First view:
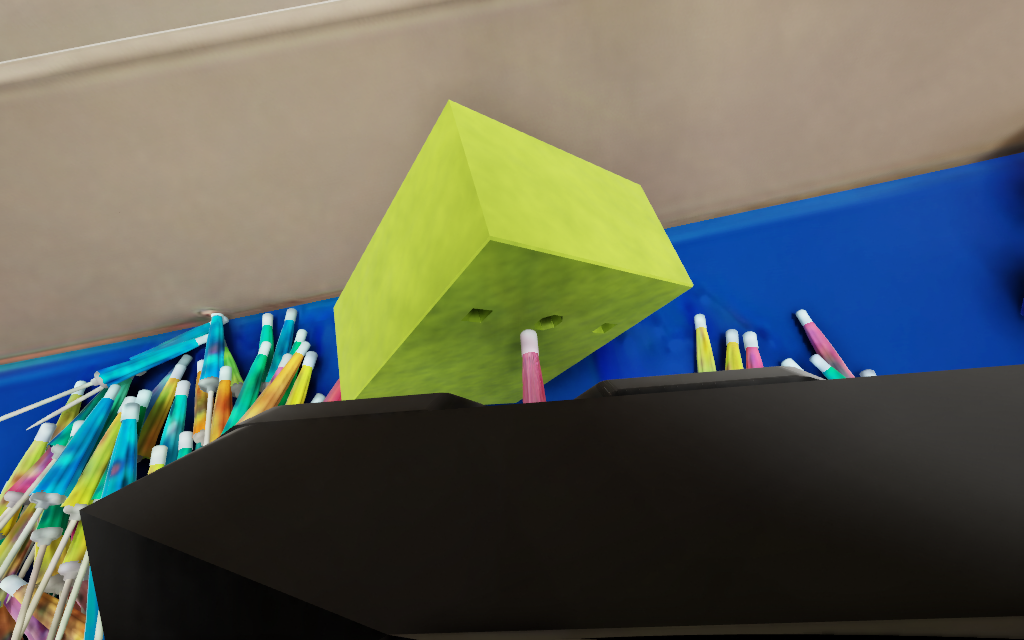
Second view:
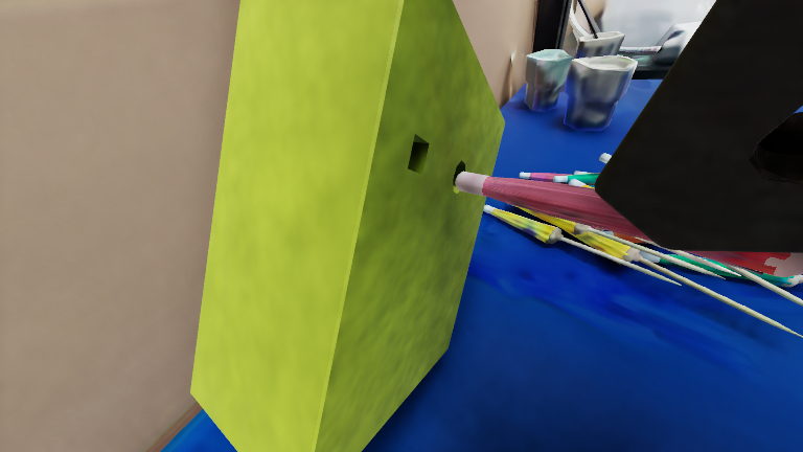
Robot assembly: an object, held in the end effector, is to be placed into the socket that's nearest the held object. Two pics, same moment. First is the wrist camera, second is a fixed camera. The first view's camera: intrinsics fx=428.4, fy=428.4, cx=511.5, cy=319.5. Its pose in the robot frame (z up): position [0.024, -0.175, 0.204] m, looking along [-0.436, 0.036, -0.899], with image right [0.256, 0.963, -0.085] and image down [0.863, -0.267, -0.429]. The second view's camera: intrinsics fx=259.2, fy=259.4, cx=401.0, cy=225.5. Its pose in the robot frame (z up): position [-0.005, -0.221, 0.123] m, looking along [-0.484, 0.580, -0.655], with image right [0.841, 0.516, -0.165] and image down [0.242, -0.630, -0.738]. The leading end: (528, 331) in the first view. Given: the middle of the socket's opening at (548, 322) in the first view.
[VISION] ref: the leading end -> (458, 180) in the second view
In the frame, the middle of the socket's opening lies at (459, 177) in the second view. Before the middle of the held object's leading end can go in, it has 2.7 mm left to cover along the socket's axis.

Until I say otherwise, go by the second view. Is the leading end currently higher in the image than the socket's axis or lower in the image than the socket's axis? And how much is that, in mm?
lower, 0.9 mm
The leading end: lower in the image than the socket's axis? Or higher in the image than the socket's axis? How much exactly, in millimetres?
lower, 0.9 mm
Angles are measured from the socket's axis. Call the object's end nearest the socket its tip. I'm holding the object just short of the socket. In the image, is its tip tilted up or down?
Up
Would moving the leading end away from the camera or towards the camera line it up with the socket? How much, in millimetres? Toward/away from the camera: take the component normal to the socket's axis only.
away, 8.2 mm
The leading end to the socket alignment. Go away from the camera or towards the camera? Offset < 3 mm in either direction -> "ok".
away
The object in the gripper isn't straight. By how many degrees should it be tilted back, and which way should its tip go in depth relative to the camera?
12°, tip toward the camera
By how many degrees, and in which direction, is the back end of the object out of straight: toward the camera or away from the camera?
12°, toward the camera
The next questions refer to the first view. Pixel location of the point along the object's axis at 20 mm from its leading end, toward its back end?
(533, 393)
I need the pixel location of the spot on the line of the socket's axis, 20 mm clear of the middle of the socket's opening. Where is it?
(568, 381)
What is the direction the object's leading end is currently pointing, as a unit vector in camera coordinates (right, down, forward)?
[-0.06, -0.85, 0.52]
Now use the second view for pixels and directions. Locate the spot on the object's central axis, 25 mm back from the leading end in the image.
(564, 202)
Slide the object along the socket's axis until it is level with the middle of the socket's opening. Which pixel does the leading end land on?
(448, 178)
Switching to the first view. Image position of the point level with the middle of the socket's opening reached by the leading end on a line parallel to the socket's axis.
(525, 323)
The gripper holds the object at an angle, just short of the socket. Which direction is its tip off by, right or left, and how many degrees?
Right, 10 degrees
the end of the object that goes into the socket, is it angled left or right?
right
